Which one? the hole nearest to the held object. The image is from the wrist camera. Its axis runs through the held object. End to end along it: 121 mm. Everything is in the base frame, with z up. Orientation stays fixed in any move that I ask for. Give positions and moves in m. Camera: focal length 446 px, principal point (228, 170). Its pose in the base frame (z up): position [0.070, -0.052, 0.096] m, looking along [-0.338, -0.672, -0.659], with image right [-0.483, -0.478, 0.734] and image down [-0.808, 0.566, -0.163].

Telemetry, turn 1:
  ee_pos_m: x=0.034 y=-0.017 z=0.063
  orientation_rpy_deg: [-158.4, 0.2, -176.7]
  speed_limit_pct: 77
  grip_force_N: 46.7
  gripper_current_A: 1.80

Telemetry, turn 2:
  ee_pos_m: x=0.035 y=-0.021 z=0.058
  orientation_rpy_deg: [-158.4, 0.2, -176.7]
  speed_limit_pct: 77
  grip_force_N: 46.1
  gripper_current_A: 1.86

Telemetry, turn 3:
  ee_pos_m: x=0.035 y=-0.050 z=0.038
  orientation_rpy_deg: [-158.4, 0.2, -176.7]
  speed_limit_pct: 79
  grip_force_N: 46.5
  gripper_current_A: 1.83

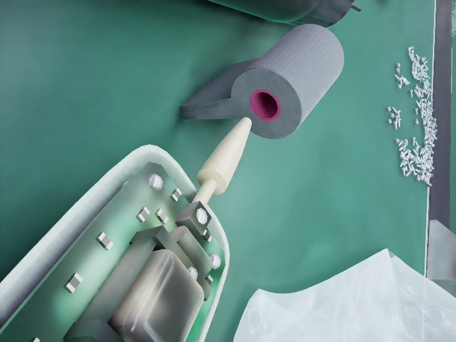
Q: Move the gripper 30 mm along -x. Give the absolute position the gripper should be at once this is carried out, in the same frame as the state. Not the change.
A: x=0.005 y=-0.050 z=0.038
